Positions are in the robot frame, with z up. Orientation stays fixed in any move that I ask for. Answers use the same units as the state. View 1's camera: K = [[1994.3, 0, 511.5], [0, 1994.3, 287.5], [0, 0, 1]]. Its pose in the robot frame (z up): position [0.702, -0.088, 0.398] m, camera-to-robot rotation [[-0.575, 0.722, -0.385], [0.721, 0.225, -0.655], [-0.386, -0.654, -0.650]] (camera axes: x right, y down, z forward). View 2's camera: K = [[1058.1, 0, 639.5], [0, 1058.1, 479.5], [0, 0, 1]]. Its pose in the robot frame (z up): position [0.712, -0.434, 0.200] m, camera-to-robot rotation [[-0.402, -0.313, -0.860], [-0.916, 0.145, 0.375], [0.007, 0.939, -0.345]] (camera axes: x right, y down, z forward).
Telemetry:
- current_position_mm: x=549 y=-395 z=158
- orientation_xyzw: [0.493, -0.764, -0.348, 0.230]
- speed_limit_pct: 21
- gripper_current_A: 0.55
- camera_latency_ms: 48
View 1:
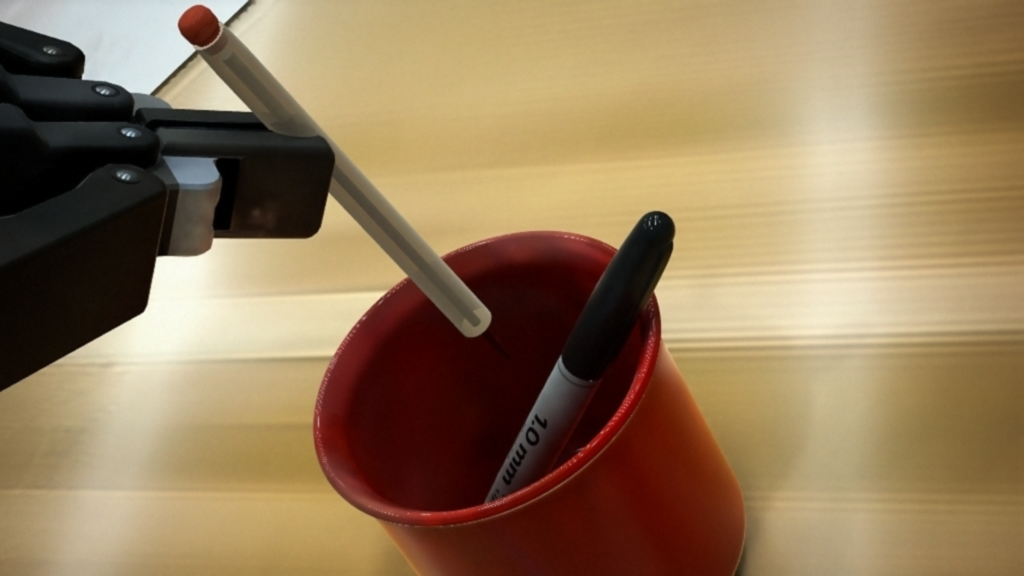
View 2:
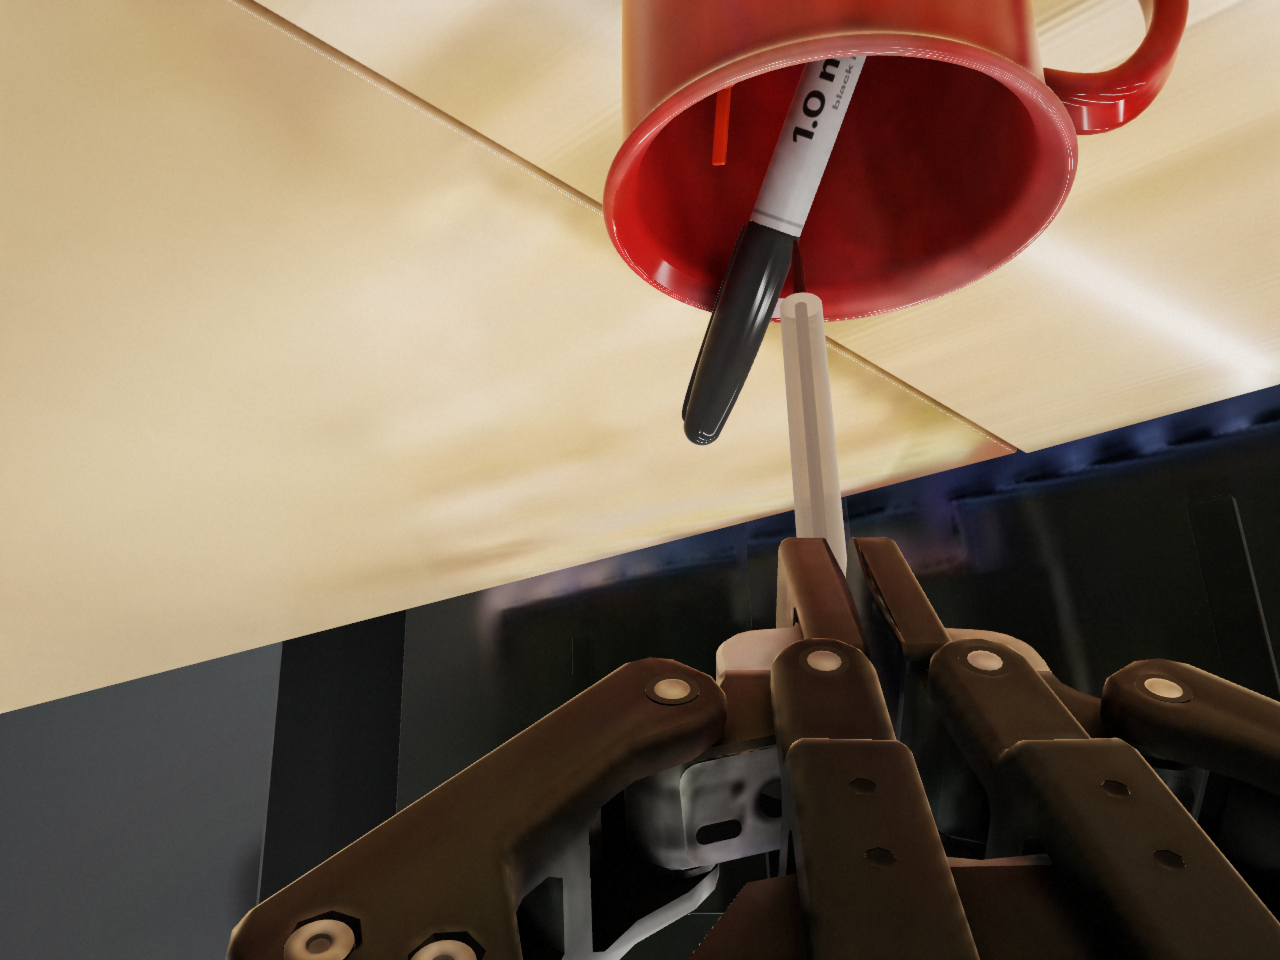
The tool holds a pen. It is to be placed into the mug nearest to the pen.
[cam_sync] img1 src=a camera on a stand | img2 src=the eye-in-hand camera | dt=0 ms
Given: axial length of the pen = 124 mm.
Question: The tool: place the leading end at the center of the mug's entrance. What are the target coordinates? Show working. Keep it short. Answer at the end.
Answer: Now at x=549 y=-395 z=158
Move by x=3 y=-8 z=-2
x: 549 + 3 = 552
y: -395 - 8 = -403
z: 158 - 2 = 156
Answer: x=552 y=-403 z=156
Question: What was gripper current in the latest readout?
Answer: 0.55 A
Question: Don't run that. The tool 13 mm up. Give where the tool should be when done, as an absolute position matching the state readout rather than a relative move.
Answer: x=549 y=-395 z=171
